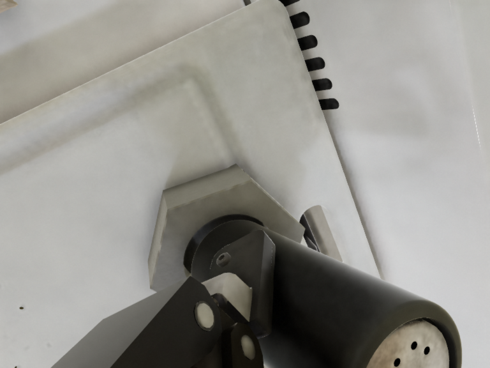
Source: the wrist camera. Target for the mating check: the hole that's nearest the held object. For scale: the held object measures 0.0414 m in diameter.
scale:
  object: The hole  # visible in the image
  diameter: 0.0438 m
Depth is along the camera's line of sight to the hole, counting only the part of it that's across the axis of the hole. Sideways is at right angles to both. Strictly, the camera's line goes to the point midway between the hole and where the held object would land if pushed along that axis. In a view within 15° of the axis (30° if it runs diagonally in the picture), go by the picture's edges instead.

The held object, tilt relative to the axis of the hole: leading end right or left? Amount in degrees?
Left, 13°
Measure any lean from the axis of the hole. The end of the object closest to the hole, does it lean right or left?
It leans left.
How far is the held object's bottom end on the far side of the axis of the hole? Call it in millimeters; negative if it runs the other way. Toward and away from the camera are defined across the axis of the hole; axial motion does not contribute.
-0.4
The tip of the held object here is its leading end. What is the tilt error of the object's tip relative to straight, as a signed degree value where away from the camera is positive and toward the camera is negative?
+6°
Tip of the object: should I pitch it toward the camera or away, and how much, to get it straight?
Toward, 6°
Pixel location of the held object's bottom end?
[234, 264]
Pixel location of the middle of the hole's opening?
[231, 258]
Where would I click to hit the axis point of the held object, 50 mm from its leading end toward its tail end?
[297, 311]
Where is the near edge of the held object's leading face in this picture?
[214, 226]
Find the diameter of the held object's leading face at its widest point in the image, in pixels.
94 px
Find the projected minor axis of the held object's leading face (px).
79 px
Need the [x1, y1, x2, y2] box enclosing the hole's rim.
[183, 214, 275, 299]
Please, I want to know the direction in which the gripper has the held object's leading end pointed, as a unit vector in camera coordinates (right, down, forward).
[-0.43, -0.11, 0.89]
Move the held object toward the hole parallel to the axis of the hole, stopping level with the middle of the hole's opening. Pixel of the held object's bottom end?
[230, 257]
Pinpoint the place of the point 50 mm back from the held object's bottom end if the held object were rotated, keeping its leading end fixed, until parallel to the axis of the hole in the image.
[273, 342]
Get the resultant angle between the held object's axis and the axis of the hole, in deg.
14°
